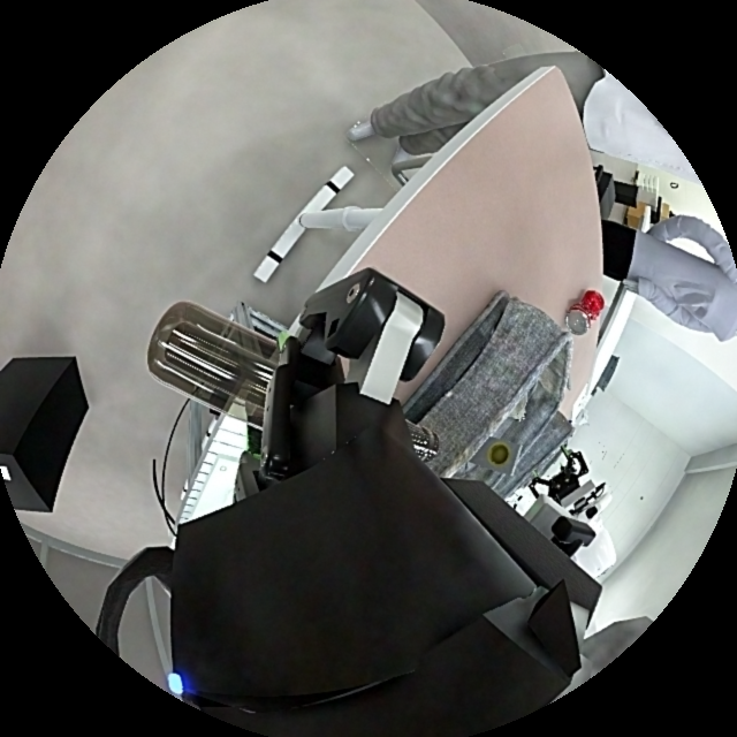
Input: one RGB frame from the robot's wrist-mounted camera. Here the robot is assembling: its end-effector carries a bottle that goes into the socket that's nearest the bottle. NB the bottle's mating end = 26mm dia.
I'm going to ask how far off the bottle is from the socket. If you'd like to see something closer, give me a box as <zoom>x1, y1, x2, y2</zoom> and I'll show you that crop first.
<zoom>400, 370, 540, 510</zoom>
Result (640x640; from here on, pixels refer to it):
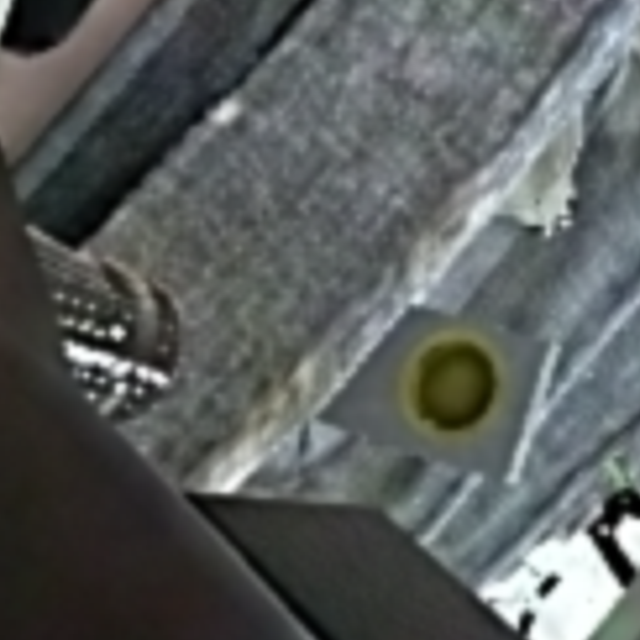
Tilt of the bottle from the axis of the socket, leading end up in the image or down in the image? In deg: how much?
Can't tell exactly from this view: probably between 3° up and 43° down. A closer look or another angle would help.
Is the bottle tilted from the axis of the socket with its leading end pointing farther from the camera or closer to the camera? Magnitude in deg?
Can't tell exactly from this view: somewhere between 58° closer and 8° closer. A closer look or another angle would help.
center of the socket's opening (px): (452, 385)
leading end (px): (136, 356)
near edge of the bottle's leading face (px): (185, 365)
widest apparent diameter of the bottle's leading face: 151 px
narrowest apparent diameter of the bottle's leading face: 93 px
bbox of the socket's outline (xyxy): [409, 340, 496, 431]
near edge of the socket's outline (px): (495, 392)
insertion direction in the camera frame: [0.67, 0.33, 0.66]
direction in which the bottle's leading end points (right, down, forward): [0.85, 0.40, 0.33]
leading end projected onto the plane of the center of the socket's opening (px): (447, 408)
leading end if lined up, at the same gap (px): (146, 314)
